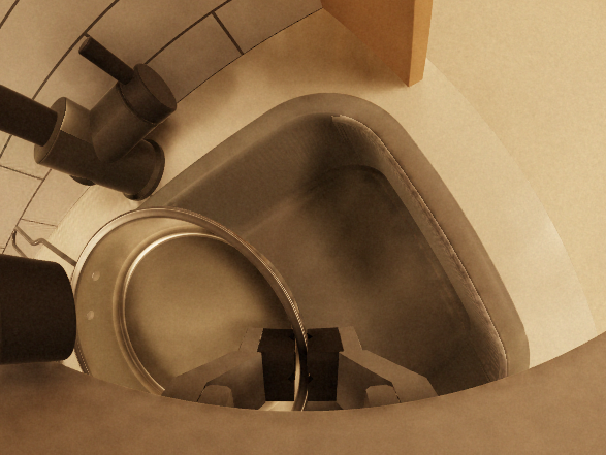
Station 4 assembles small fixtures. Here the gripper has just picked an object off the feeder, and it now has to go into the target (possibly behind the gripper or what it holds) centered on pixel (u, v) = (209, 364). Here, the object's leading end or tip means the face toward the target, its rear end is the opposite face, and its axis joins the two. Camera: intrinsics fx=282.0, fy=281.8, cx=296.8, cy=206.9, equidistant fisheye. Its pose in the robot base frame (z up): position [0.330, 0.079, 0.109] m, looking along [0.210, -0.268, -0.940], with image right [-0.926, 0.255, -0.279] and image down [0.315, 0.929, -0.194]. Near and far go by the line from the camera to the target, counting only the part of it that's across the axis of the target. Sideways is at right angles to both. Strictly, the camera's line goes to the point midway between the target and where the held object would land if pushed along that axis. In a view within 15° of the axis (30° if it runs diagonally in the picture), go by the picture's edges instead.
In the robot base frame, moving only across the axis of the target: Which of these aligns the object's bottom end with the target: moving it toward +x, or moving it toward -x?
+x

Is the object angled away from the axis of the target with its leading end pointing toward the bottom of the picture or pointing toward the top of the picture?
Up

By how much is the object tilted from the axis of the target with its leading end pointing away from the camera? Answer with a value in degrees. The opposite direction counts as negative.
7

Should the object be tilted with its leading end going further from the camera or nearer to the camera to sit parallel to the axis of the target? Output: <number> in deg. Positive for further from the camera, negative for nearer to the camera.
-7

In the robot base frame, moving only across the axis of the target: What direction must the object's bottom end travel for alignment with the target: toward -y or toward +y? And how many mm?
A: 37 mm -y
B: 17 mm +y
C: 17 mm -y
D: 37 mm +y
B

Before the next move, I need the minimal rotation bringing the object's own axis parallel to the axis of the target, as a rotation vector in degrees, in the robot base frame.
[8, 9, 0]

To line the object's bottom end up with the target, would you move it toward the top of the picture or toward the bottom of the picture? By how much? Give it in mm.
16 mm down

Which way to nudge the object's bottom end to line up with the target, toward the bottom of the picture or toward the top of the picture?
Down

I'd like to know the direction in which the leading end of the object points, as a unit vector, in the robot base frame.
[0.15, -0.13, -0.98]

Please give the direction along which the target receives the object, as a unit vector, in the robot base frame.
[0.00, 0.00, -1.00]
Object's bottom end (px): (198, 330)
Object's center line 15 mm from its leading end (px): (181, 341)
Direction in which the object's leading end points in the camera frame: [0.10, 0.11, 0.99]
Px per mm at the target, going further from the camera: 1.7
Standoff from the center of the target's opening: 8 mm
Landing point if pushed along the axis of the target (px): (209, 327)
